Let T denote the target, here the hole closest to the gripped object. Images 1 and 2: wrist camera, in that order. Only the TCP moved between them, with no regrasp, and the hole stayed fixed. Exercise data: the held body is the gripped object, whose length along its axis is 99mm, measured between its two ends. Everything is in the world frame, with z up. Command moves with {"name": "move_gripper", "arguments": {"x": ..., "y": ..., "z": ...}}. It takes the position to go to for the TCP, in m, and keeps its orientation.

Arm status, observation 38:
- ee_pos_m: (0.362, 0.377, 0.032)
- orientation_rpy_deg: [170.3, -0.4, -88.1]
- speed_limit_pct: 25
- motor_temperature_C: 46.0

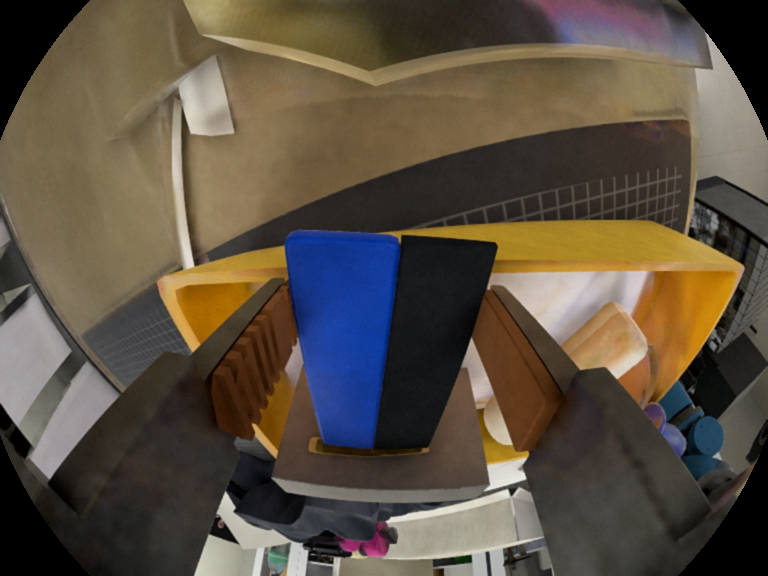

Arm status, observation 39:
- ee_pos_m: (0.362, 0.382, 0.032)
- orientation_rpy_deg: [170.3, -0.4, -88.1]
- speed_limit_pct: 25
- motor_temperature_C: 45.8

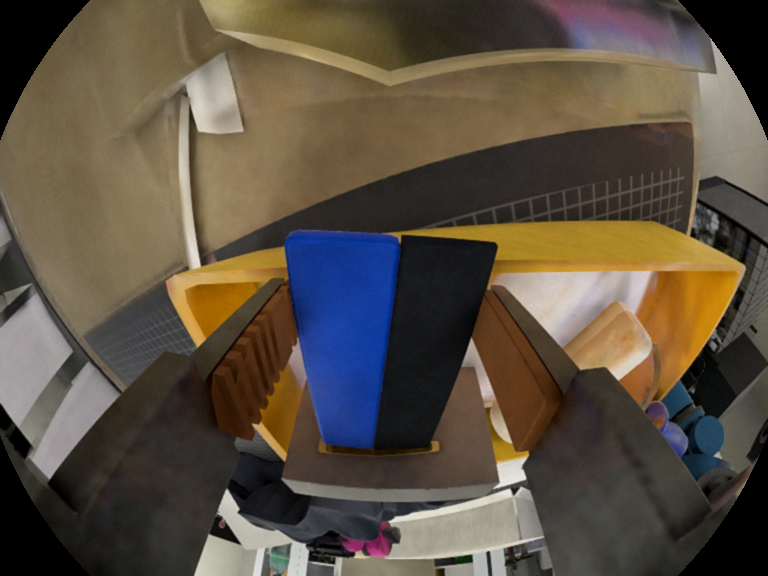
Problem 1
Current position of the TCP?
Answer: (0.362, 0.382, 0.032)
